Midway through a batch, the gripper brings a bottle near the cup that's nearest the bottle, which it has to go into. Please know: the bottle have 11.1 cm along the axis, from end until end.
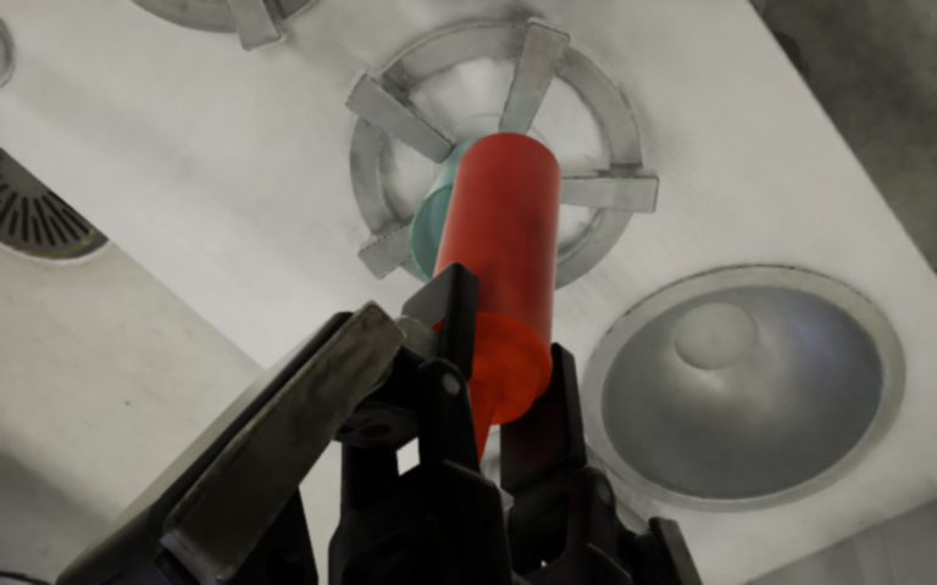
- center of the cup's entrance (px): (475, 243)
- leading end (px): (509, 176)

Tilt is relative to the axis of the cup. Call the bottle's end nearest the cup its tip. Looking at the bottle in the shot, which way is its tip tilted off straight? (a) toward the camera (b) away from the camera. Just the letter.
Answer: a

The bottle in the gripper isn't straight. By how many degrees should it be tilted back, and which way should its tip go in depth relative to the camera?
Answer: 13°, tip away from the camera

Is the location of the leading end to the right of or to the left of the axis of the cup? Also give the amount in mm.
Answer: right, 8.0 mm

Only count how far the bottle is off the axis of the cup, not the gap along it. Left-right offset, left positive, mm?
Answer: -8.0 mm
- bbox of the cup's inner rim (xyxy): [412, 183, 539, 298]

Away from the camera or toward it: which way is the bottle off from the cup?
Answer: toward

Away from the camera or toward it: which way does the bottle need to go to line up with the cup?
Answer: away
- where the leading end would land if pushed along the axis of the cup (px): (510, 166)
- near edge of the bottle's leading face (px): (516, 131)
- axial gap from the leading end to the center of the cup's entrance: 9.5 mm
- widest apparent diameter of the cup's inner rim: 127 px
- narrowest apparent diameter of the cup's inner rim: 113 px
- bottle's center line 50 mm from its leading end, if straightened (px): (501, 242)
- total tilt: 13°
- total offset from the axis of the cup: 32.4 mm
